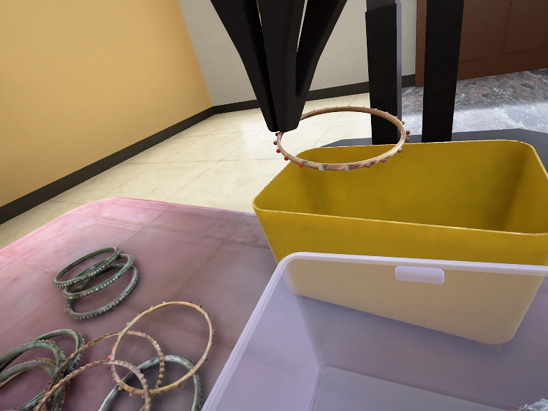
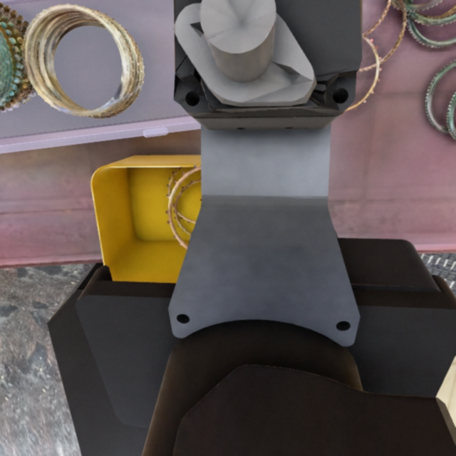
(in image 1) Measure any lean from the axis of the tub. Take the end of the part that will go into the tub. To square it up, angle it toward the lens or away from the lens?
Toward the lens
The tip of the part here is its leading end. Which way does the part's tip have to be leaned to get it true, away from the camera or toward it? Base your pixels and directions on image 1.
Toward
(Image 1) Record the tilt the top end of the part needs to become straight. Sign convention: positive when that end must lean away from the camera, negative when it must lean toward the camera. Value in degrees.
9°
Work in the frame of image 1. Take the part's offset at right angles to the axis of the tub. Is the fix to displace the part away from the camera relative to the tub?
Yes
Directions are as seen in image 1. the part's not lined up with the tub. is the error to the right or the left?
to the left
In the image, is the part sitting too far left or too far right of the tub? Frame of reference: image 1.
Left
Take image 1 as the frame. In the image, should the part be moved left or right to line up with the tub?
Right
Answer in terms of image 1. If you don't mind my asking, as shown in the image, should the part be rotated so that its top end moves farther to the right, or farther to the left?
Its top end should move 7° farther to the left.
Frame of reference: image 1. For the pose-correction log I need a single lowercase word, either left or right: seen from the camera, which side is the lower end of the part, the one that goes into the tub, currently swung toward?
left
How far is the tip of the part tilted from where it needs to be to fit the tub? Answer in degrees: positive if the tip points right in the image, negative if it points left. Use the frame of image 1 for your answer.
-7°
